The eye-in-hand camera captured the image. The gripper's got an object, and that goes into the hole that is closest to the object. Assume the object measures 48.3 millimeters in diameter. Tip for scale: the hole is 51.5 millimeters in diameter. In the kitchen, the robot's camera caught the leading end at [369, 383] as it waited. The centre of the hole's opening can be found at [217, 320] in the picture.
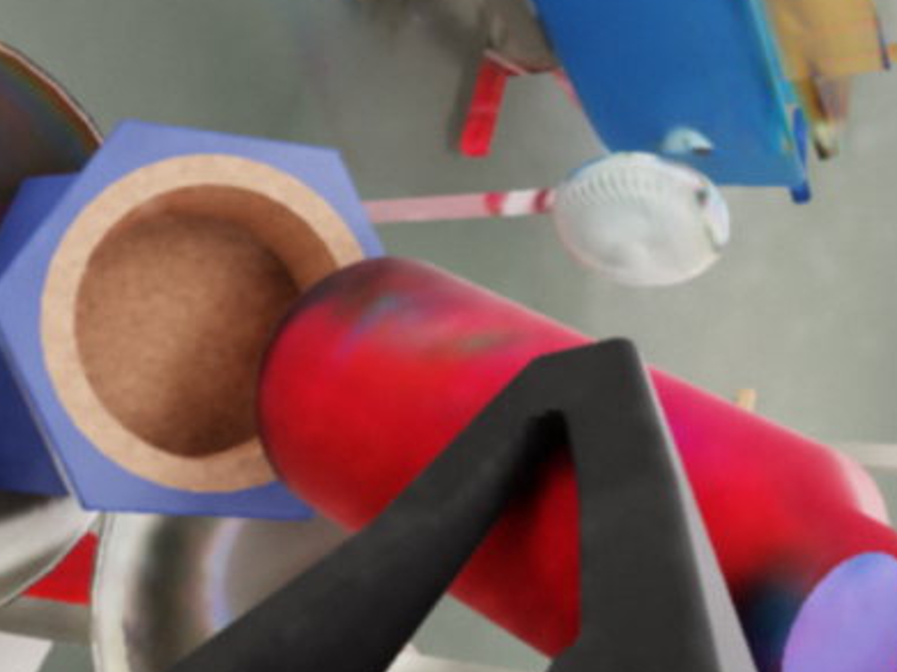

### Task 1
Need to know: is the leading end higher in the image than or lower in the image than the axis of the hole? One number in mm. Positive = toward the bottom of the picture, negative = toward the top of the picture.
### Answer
11.7
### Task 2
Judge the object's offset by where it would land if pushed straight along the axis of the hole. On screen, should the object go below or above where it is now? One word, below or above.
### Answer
above
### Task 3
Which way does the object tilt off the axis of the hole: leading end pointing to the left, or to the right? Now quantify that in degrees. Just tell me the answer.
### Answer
left, 12°
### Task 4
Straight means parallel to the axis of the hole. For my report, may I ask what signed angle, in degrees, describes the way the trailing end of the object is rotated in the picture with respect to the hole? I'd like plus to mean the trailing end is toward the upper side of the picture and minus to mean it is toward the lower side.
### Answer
-17°
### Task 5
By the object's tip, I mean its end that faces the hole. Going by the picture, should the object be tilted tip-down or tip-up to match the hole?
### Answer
tip-down
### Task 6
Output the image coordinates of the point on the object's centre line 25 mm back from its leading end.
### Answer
[441, 422]
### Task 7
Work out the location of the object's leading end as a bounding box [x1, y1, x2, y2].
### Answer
[251, 257, 476, 504]
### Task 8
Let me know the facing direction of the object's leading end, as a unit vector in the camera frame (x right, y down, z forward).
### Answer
[-0.49, -0.19, 0.85]
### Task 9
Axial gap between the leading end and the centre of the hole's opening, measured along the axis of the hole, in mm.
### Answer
Can't tell exactly from nearly end-on: roughly 0 to 19 mm. A side view would settle it.
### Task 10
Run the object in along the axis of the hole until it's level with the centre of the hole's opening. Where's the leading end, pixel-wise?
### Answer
[353, 385]
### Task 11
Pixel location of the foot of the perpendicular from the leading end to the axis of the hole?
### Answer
[227, 315]
